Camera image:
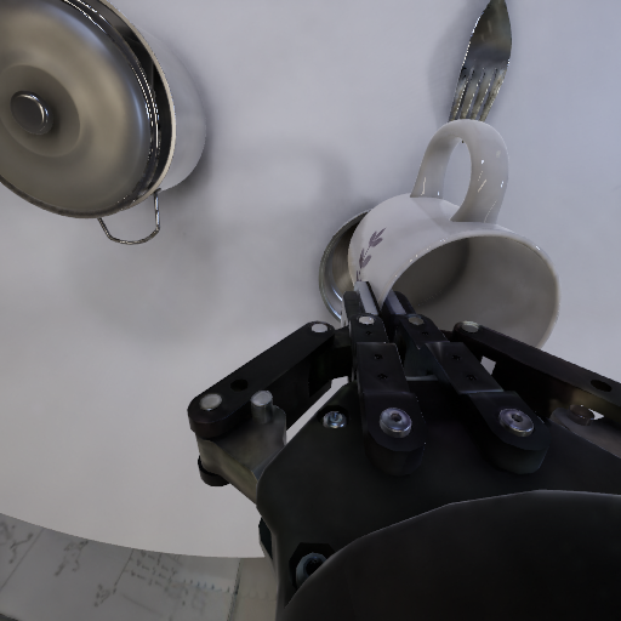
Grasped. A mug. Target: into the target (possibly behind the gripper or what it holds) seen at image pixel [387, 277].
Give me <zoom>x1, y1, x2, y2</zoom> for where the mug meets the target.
<zoom>270, 90, 610, 430</zoom>
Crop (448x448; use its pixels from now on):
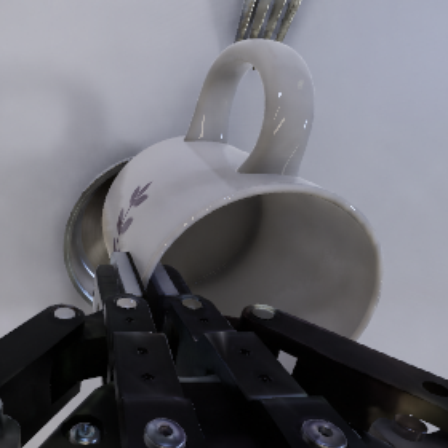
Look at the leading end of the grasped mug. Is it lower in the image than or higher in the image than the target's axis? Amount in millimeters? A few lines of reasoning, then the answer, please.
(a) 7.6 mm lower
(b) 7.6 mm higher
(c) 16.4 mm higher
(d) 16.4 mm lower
Leading end at [180, 217], target at [154, 246]
Gap along the axis ≈ 0.5 mm
Pushed straight in, it lands at [180, 217]
Its miss has a component of 29.3 px up in the image
Scale that way ≈ 1.79 px/mm
Offset = 29.3 / 1.79 = 16.4 mm
Answer: c
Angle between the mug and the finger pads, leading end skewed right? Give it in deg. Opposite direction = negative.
0
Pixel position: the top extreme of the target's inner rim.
[164, 158]
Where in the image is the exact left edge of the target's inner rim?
[68, 246]
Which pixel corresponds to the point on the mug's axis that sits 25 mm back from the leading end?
[194, 233]
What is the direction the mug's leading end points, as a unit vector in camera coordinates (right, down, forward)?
[-0.01, -0.45, 0.89]
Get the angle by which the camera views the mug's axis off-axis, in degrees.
24
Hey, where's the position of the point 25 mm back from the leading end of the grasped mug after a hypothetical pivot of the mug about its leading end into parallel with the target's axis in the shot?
[194, 234]
